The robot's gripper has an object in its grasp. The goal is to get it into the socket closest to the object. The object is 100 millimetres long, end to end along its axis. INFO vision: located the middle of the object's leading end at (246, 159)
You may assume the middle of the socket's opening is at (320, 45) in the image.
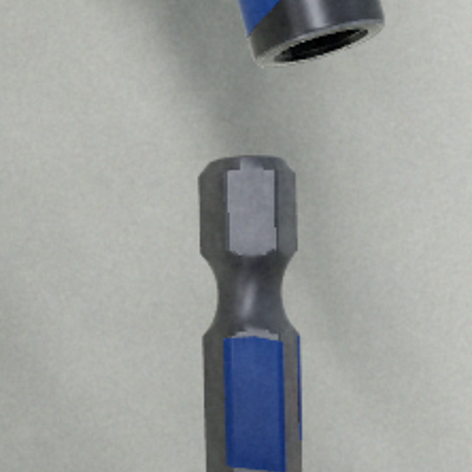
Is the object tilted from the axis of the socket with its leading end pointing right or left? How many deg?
right, 13 degrees
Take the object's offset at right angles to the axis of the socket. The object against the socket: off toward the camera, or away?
toward the camera
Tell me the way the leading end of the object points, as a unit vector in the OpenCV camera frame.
[-0.03, -1.00, -0.08]
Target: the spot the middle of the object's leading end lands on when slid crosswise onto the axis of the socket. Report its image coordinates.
(344, 142)
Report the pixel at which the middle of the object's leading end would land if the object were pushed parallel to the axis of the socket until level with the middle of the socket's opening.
(220, 58)
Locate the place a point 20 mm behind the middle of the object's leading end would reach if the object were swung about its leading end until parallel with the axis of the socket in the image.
(314, 425)
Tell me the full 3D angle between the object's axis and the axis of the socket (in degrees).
13 degrees
